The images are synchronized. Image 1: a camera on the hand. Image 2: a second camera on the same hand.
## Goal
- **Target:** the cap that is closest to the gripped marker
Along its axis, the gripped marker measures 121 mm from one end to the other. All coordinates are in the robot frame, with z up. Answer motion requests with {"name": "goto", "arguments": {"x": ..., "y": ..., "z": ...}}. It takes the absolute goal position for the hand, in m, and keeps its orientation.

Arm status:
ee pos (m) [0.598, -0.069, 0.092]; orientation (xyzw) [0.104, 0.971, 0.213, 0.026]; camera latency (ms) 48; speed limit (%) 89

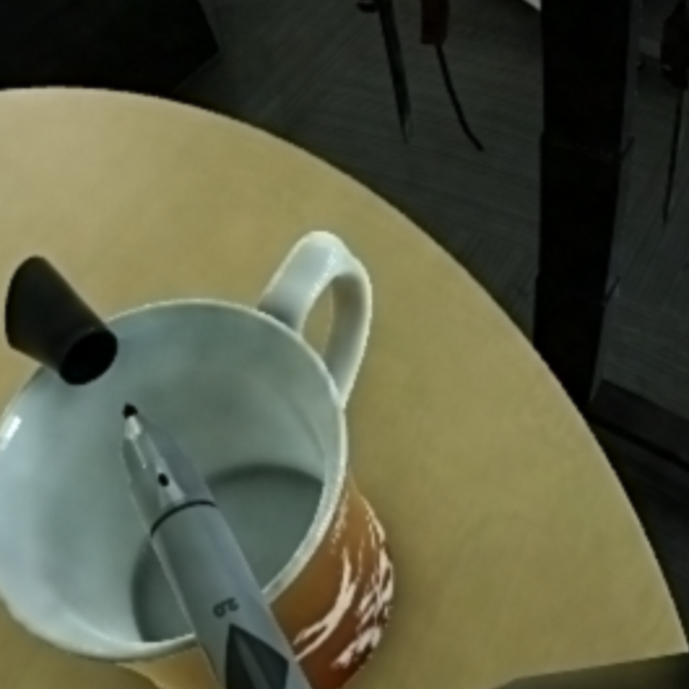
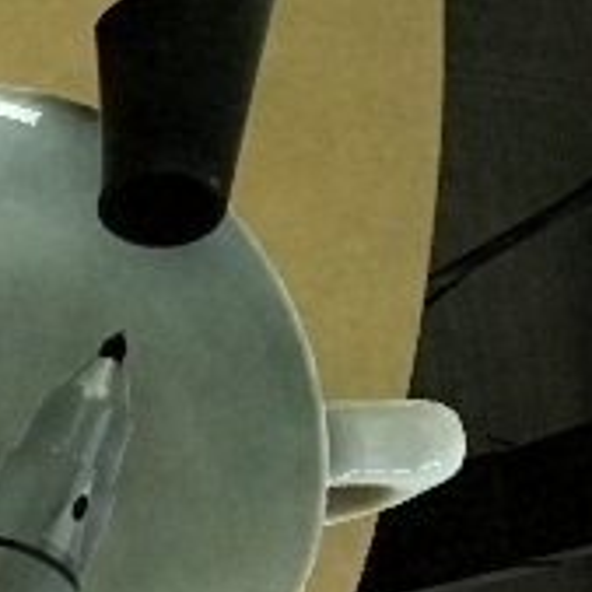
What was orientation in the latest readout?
[0.104, 0.971, 0.213, 0.026]
